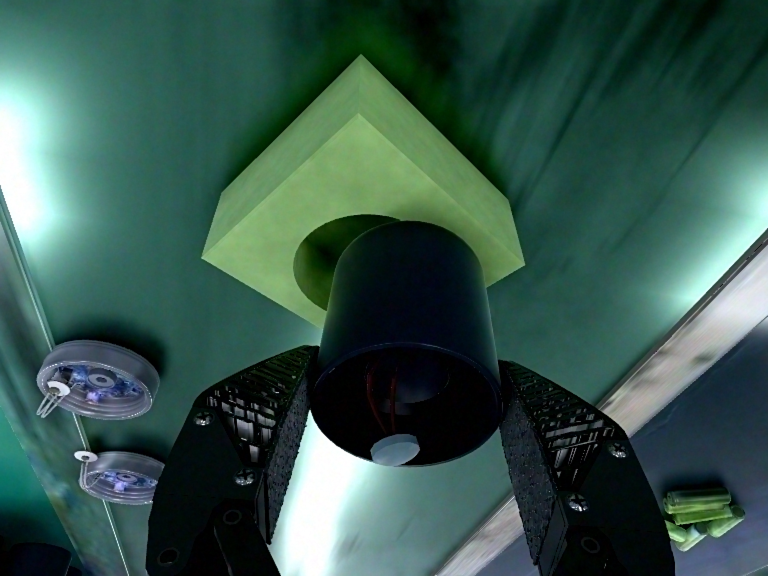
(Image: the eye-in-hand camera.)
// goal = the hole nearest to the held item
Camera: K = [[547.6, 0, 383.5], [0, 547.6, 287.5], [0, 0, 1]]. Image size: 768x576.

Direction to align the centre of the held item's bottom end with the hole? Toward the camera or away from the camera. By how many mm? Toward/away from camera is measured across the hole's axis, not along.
toward, 1 mm
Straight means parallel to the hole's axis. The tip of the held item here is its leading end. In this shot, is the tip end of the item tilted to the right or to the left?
It's tilted to the right.
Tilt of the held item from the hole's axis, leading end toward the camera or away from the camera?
away
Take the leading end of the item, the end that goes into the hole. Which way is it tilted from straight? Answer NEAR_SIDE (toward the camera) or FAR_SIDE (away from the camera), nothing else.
FAR_SIDE
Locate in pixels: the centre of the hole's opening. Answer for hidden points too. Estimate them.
[368, 272]
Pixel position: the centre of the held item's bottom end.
[408, 281]
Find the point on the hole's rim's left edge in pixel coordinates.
[293, 273]
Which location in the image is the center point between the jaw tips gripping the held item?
[406, 351]
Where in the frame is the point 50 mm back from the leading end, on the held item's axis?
[406, 369]
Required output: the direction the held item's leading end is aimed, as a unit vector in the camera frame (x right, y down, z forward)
[0.05, -0.62, 0.78]
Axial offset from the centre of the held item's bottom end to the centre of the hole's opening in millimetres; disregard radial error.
5 mm
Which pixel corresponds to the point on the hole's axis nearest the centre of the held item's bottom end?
[368, 281]
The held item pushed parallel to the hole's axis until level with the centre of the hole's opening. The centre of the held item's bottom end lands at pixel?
[408, 273]
